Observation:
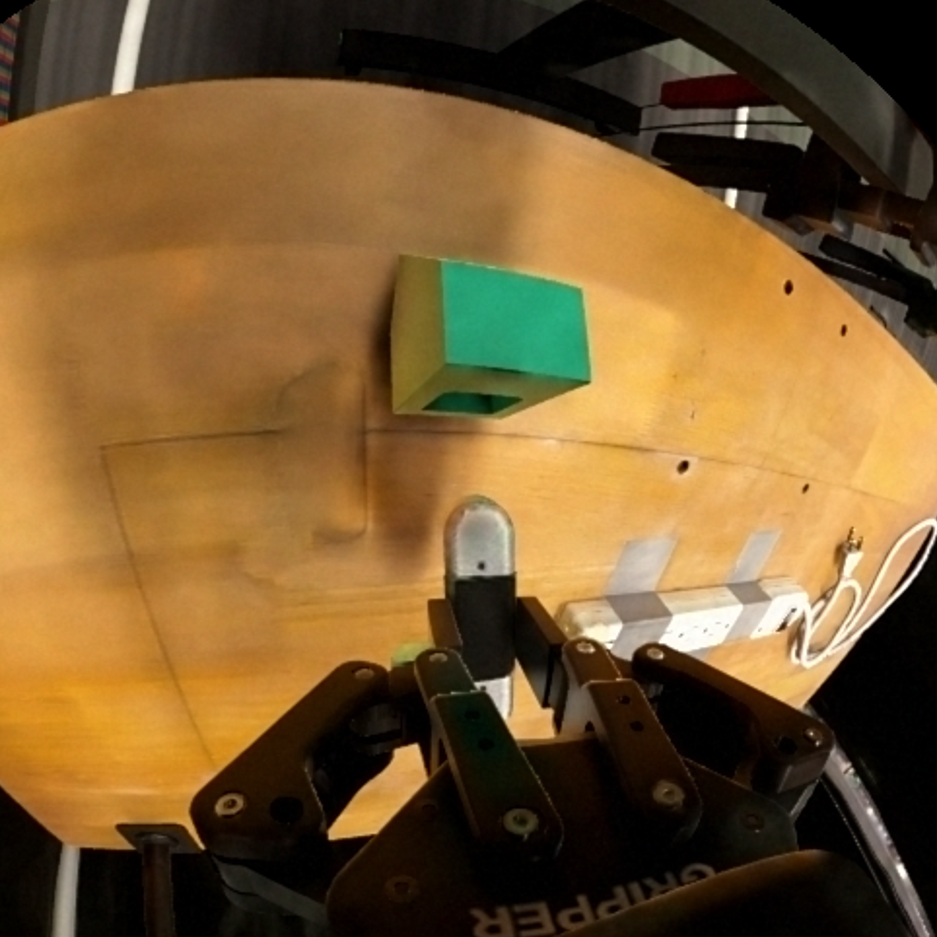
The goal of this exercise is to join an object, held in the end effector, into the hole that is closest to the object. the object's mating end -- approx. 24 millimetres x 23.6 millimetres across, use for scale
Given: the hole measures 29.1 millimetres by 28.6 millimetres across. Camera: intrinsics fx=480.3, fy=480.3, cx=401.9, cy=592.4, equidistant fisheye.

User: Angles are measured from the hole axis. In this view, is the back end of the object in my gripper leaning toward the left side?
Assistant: No
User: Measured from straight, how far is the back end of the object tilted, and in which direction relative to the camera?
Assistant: 7°, away from the camera
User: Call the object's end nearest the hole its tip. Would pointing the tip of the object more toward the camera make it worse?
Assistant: Yes
